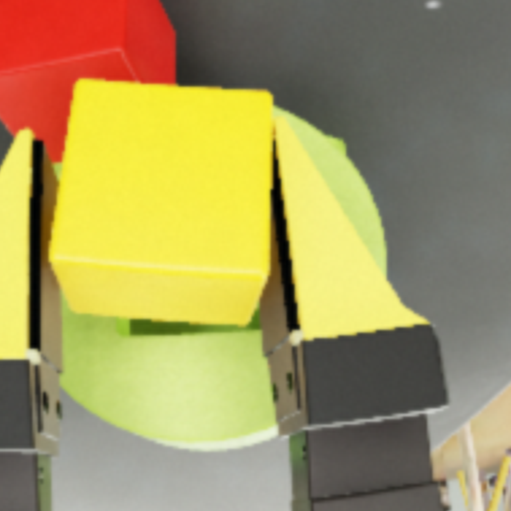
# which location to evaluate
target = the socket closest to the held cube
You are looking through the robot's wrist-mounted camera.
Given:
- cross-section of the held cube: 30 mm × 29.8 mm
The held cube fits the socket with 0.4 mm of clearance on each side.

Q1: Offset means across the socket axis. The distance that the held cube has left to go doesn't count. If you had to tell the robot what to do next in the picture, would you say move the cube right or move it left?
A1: I'd say move it right.
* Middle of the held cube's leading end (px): x=166, y=239
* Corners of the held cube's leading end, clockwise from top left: x=90, y=156, x=255, y=168, x=249, y=326, x=69, y=312
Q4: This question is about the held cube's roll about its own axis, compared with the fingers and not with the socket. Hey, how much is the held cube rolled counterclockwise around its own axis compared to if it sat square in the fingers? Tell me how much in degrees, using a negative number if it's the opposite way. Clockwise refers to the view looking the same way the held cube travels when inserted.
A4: -6
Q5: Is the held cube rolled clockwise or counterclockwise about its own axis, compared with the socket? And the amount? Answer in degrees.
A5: 6° clockwise
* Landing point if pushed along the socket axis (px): x=176, y=264
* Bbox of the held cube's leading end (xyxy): [69, 156, 255, 326]
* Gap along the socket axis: 17 mm
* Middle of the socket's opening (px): x=196, y=257
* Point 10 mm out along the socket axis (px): x=192, y=243
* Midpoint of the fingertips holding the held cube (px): x=161, y=144
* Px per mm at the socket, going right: 5.2
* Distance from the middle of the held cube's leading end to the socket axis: 4 mm
